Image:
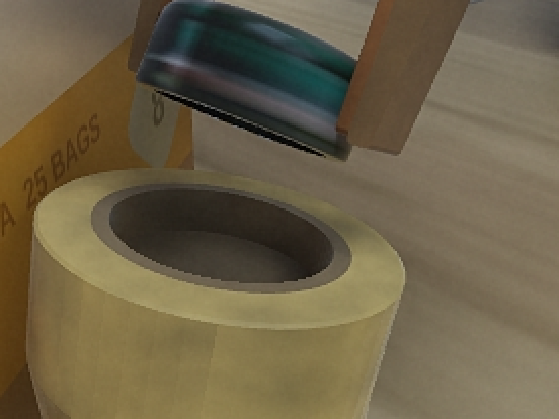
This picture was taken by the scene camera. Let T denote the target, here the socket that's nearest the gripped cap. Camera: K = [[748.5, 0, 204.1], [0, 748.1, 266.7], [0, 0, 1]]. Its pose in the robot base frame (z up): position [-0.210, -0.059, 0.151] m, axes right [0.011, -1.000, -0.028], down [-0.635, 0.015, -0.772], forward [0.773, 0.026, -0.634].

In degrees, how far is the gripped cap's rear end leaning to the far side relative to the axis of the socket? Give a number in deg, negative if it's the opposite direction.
17
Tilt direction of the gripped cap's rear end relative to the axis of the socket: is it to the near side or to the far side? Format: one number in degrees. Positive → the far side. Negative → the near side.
17
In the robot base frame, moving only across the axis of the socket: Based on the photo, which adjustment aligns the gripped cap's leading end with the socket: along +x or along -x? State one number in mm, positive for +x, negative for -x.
-0.8
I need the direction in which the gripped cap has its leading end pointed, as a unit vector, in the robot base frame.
[-0.47, 0.37, -0.80]
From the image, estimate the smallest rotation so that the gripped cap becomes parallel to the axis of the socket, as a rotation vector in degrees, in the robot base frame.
[-13, -15, 0]
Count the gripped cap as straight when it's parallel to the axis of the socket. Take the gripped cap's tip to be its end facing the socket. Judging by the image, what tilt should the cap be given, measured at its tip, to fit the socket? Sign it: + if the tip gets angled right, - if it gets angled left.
11°
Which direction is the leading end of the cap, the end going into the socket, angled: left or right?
left
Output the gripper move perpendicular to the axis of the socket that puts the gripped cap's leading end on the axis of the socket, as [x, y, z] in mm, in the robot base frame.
[-0.8, -0.2, 0.2]
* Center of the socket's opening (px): (222,230)
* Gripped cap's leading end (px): (240,124)
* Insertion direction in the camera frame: [-0.15, 0.89, 0.43]
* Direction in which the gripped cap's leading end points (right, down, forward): [-0.36, 0.92, 0.15]
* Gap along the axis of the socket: 21.0 mm
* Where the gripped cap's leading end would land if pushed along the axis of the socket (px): (221,228)
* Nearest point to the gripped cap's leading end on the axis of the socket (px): (241,125)
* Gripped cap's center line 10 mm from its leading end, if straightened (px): (249,69)
